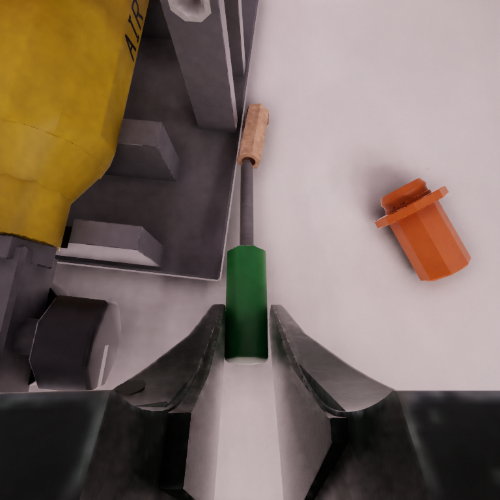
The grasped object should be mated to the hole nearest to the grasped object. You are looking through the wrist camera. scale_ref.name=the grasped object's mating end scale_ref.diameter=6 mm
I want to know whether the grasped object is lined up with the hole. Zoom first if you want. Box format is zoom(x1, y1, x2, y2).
zoom(200, 110, 300, 210)
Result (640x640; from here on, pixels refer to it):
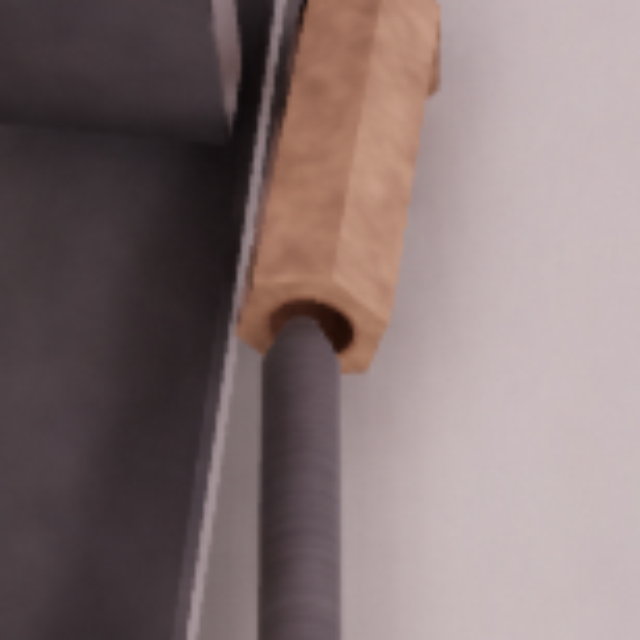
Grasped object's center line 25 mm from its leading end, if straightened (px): (251, 598)
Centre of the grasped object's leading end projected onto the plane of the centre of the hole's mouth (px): (303, 311)
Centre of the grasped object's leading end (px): (301, 324)
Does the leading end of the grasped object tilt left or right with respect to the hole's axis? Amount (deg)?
Left, 7.9°
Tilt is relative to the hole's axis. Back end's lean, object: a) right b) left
a
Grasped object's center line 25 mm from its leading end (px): (300, 602)
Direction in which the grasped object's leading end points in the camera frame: [0.00, -0.89, 0.45]
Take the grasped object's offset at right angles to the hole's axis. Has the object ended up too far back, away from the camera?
No
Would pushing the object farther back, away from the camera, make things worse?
No
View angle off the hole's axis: 50.3°
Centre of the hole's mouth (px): (311, 329)
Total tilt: 8.0°
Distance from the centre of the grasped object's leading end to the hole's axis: 2 mm
